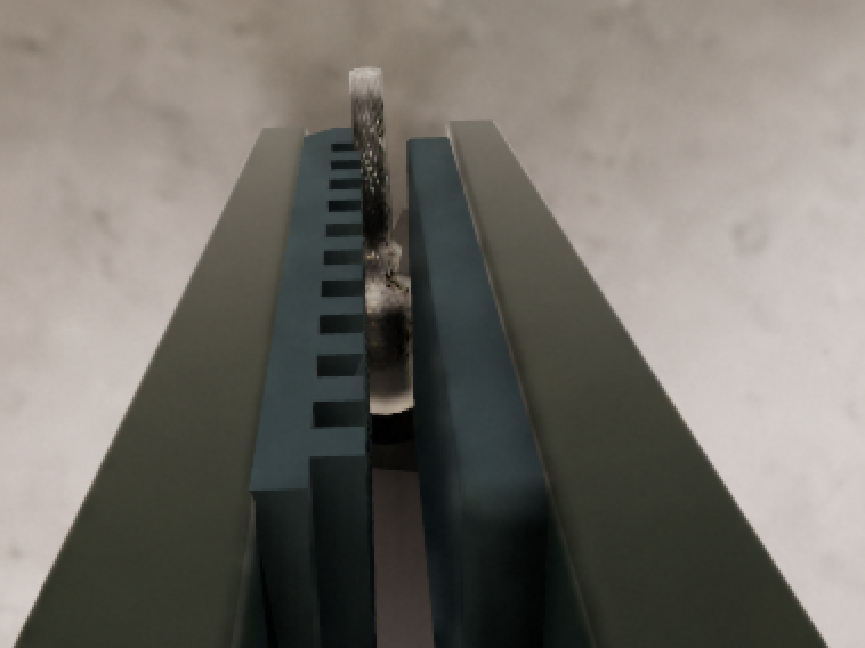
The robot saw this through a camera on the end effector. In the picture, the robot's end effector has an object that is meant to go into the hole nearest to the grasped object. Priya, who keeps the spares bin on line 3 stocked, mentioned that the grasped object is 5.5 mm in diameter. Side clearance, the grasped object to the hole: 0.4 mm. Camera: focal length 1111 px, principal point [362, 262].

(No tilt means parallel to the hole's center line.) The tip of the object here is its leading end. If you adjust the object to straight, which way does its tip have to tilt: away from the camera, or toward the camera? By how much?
Toward the camera, 5 degrees

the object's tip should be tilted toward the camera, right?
yes

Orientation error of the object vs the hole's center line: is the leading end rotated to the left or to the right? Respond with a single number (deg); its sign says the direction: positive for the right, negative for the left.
3

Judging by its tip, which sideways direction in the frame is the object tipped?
Right

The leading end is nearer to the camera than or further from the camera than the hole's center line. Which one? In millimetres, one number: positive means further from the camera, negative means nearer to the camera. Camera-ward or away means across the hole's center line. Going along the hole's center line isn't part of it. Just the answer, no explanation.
-2.9

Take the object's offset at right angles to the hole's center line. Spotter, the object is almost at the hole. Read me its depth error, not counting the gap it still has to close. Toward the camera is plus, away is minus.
+2.9 mm
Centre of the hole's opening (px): [384, 424]
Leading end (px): [386, 402]
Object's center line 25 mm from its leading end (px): [366, 96]
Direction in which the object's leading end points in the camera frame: [0.06, 0.89, 0.45]
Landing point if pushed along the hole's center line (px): [386, 442]
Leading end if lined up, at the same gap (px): [384, 384]
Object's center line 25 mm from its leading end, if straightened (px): [385, 87]
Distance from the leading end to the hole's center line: 2.9 mm
